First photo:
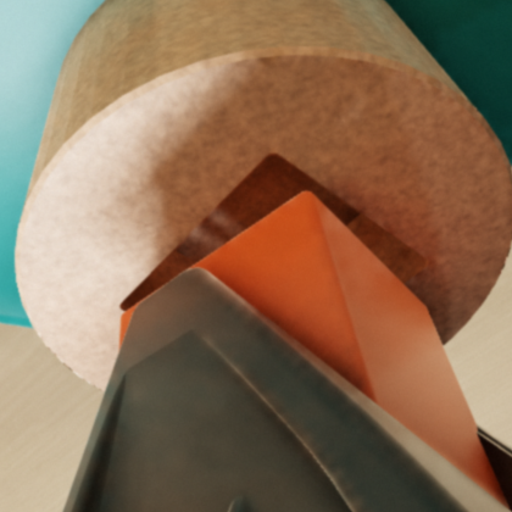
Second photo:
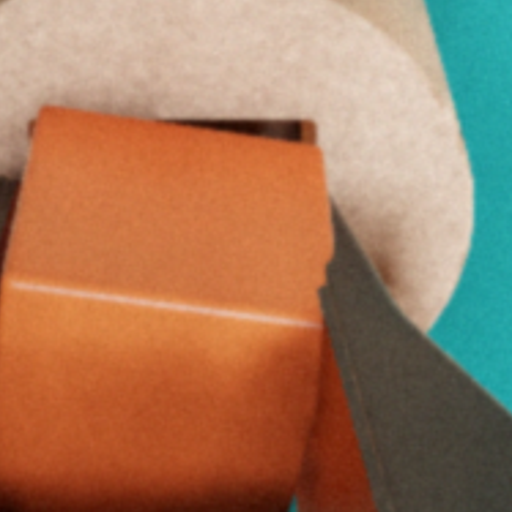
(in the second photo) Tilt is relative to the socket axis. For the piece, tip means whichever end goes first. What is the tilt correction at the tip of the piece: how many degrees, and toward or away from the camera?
2° toward the camera

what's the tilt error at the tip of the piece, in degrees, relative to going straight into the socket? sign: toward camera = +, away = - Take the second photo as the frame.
-2°

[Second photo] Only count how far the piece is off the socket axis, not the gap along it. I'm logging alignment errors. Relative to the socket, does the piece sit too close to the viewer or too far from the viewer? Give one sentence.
It sits too close to the viewer.

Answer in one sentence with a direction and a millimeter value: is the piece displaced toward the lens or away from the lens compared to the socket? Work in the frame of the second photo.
It is displaced 1.5 mm toward the lens.

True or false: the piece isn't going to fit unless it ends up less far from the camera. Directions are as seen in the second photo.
False

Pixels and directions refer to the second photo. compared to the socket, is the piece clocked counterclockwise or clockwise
clockwise

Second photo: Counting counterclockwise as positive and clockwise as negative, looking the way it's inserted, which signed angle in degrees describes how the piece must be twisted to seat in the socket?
9°

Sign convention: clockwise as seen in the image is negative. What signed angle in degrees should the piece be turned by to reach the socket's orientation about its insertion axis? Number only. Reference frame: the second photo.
9

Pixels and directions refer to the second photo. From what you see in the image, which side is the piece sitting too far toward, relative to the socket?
The left

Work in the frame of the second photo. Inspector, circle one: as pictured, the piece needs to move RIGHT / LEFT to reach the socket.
Right

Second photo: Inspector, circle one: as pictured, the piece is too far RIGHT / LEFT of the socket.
Left
